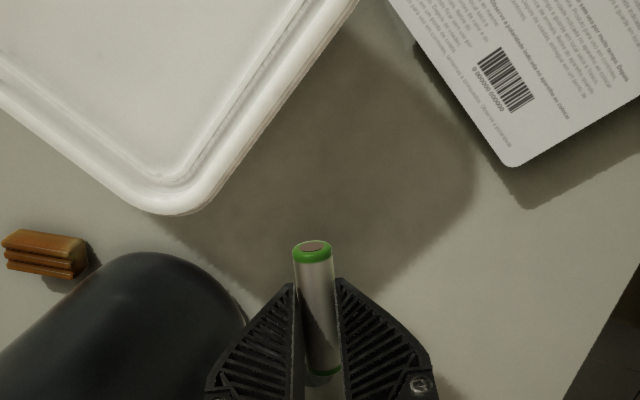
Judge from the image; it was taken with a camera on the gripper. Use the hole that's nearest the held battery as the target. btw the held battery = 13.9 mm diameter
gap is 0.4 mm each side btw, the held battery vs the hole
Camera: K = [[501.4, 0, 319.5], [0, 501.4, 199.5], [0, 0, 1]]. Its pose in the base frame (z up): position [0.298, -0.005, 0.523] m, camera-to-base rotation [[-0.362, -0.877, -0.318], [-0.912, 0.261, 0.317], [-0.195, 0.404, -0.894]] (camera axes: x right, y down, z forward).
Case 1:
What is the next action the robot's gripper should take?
Tilt the held battery's back end 7 degrees nearer to the camera, pivoting on its leading end. Move the held battery 0.0042 m to the left and 0.0065 m further from the camera. Then push it straight in.

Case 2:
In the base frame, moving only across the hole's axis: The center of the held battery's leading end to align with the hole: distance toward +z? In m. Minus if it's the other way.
-0.0051

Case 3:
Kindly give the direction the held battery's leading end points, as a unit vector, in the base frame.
[-0.96, 0.24, 0.11]

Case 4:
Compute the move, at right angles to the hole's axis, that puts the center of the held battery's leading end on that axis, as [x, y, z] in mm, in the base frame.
[1.7, 5.5, -5.1]

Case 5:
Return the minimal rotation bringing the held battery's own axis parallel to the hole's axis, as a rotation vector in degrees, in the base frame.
[-2, -6, -3]

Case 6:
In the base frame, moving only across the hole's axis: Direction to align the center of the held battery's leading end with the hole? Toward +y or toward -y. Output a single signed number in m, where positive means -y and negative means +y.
-0.0055
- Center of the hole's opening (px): [315, 373]
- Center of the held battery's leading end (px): [325, 369]
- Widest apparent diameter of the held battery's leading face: 35 px
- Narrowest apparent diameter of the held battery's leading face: 21 px
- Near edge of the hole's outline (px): [316, 387]
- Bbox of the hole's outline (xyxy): [296, 360, 333, 387]
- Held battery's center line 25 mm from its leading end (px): [318, 310]
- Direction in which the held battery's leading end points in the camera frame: [0.10, 0.95, 0.28]
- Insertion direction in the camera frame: [0.08, 0.91, 0.40]
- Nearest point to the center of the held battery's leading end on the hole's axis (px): [313, 358]
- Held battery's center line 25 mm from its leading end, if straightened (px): [320, 314]
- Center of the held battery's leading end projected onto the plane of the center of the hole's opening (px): [327, 384]
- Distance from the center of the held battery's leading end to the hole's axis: 0.0077 m
